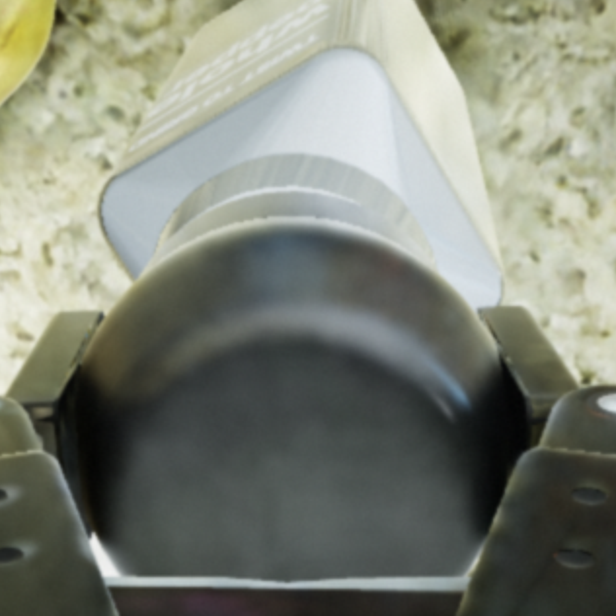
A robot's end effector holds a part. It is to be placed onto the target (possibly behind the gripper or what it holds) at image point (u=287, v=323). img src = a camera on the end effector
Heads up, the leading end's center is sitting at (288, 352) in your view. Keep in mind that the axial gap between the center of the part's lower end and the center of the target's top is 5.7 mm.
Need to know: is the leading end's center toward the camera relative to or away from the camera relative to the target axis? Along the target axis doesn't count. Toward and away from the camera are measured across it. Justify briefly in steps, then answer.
Leading end at (288, 352), target at (287, 323)
Gap along the axis ≈ 5.7 mm
Pushed straight on, it lands at (291, 333)
Its miss has a component of 10.2 px away from the camera
Scale that way ≈ 6.12 px/mm
Offset = 10.2 / 6.12 = 1.7 mm
Answer: Away
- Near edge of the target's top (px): (308, 185)
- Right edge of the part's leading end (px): (455, 373)
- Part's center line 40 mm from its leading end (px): (290, 493)
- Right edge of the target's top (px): (434, 344)
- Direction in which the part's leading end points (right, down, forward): [0.06, -0.38, 0.92]
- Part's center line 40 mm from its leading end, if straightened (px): (263, 520)
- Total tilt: 7 deg
